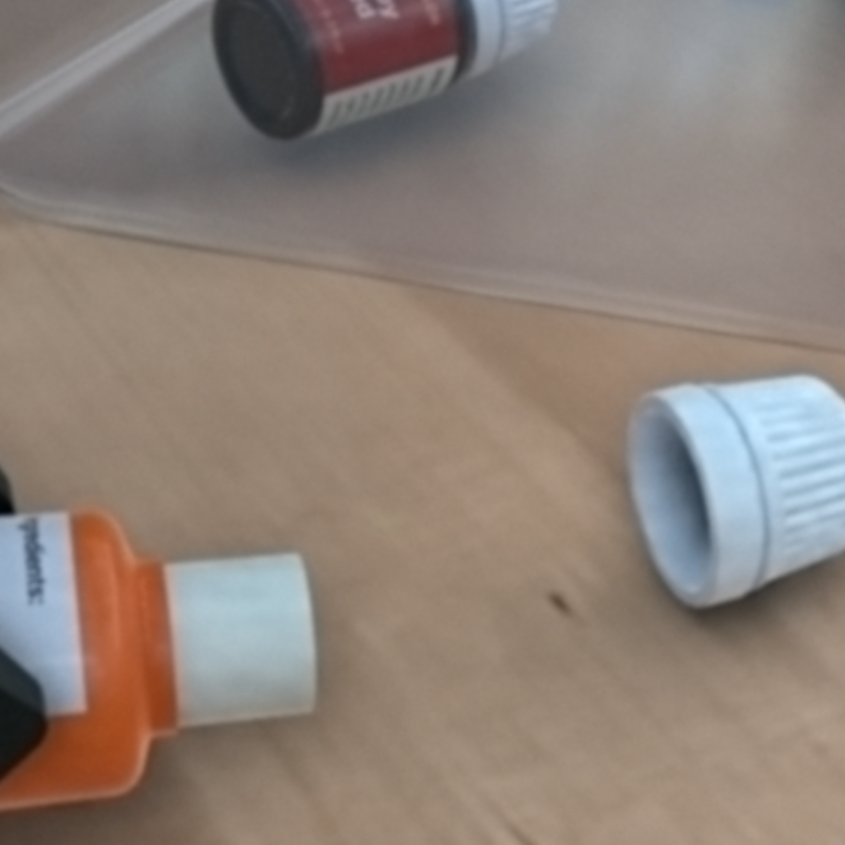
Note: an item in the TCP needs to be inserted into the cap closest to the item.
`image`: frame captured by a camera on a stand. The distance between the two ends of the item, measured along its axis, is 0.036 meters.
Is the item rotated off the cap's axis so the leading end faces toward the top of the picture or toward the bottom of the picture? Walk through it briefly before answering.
Leading end at [303, 632]
10 mm back along its center line: [151, 647]
If it were straight, that would be at [155, 670]
The difference has a component of 23.6 px toward the top of the picture
At about 15.07 px/mm, that's 23.6 / 15.07 = 1.6 mm
Its rear end leans asin(1.6 / 10) = 9° that way, so its leading end points toward the bottom of the picture
Answer: down
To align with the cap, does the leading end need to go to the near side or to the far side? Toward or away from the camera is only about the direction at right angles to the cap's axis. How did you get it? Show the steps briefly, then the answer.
Leading end at [303, 632], cap at [670, 501]
Gap along the axis ≈ 31.1 mm
Pushed straight in, it lands at [714, 526]
Its miss has a component of 36.1 px to the near side
Scale that way ≈ 4.76 px/mm
Offset = 36.1 / 4.76 = 7.6 mm
Answer: far side
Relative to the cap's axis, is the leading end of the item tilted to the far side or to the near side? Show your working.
If it were straight, the item would be seen about 81° from end-on
It's seen about 84° from end-on
Its rear end leans 84 - 81 = 3° to the far side, so its leading end points to the near side
Answer: near side
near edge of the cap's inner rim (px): [703, 492]
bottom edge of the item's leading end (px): [311, 711]
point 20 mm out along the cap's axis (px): [425, 562]
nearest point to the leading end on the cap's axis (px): [277, 599]
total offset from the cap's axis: 8.1 mm
